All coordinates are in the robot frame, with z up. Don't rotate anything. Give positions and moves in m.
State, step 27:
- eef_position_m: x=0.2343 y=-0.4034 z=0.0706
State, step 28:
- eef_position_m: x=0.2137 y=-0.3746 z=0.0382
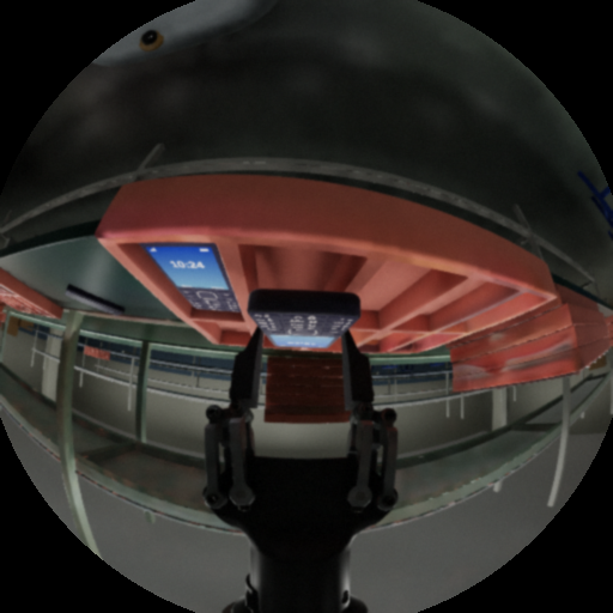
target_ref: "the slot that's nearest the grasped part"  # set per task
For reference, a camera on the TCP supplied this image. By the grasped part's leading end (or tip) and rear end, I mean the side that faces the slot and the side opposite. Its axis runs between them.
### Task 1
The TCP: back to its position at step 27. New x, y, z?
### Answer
x=0.2343 y=-0.4034 z=0.0706
